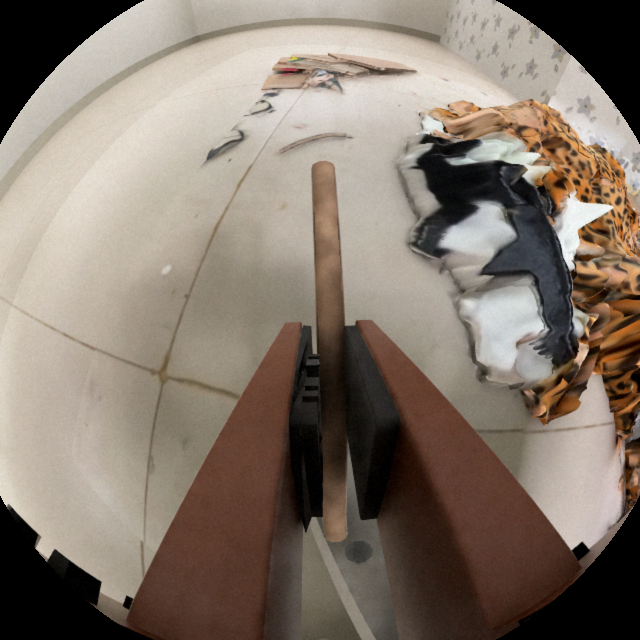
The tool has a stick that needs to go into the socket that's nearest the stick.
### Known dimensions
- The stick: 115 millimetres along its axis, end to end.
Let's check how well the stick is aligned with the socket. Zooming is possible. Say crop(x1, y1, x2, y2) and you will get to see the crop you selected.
crop(230, 470, 380, 620)
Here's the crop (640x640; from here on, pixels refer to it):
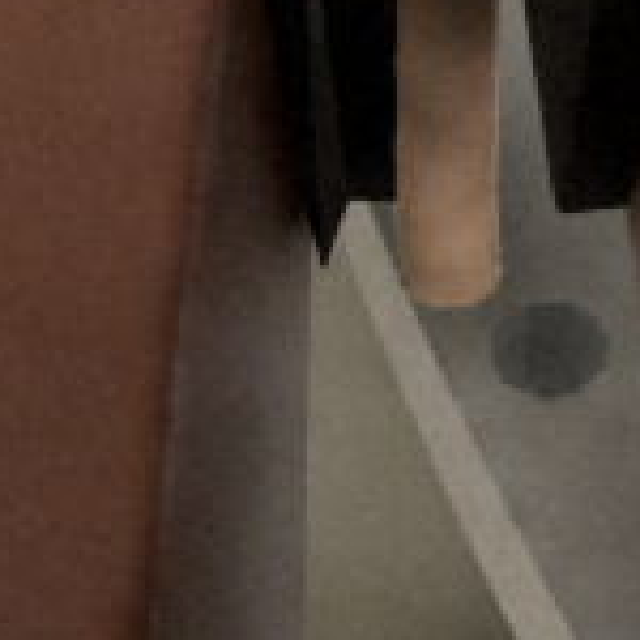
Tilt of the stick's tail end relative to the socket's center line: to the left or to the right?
left
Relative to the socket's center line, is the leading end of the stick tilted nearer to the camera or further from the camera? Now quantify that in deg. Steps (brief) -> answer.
If it were straight, the stick would be seen about 31° from end-on
It's seen about 46° from end-on
Its tail end leans 46 - 31 = 15° further from the camera, so its leading end points nearer to the camera
Answer: 15° nearer
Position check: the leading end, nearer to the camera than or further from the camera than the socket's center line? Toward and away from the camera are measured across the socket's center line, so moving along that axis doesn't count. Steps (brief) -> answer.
Leading end at (451, 277), socket at (550, 348)
Gap along the axis ≈ 6.3 mm
Pushed straight in, it lands at (450, 313)
Its miss has a component of 31.2 px further from the camera
Scale that way ≈ 10.2 px/mm
Offset = 31.2 / 10.2 = 3.1 mm
Answer: further
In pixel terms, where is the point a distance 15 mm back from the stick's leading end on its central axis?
(448, 130)
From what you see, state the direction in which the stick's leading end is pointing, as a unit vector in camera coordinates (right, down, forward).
[0.04, 0.99, -0.09]
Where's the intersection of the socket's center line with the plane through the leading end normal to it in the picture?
(555, 313)
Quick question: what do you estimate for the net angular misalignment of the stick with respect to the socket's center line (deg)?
15
